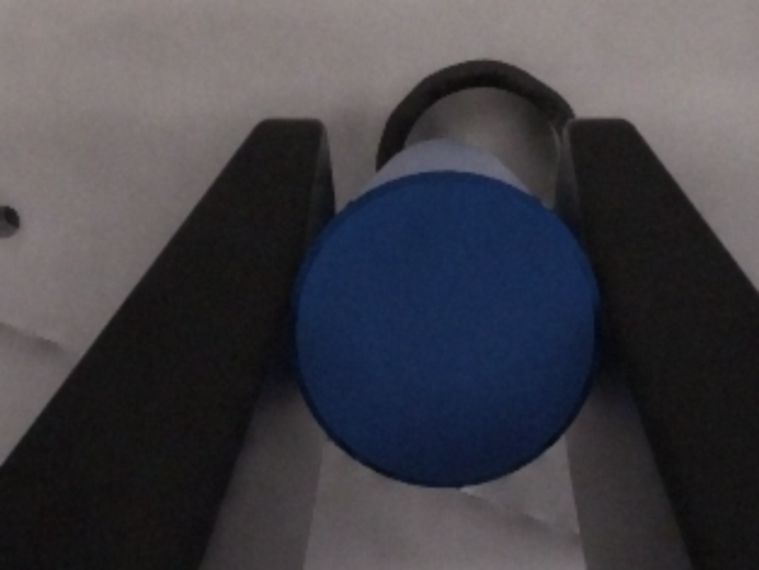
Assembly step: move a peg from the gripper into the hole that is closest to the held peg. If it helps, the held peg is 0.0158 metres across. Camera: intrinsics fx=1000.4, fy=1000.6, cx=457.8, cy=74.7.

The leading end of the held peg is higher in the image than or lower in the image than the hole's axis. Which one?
Lower
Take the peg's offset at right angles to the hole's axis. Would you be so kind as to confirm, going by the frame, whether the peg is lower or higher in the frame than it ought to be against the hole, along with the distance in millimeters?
Lower, 4.2 mm
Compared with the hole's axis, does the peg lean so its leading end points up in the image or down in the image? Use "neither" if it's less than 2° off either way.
Down
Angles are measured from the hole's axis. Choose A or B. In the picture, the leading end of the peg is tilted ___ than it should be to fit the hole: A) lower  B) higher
A
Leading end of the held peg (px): (444, 218)
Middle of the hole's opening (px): (483, 169)
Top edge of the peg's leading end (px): (444, 138)
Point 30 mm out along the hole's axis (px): (500, 245)
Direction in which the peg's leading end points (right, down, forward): [-0.02, 0.03, 1.00]
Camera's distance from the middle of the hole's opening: 10.3 cm
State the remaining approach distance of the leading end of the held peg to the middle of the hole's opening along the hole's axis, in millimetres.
Can't tell exactly when looking along the axis: probably 0 to 8 mm. A look from the side would help.
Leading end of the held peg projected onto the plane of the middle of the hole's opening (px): (444, 209)
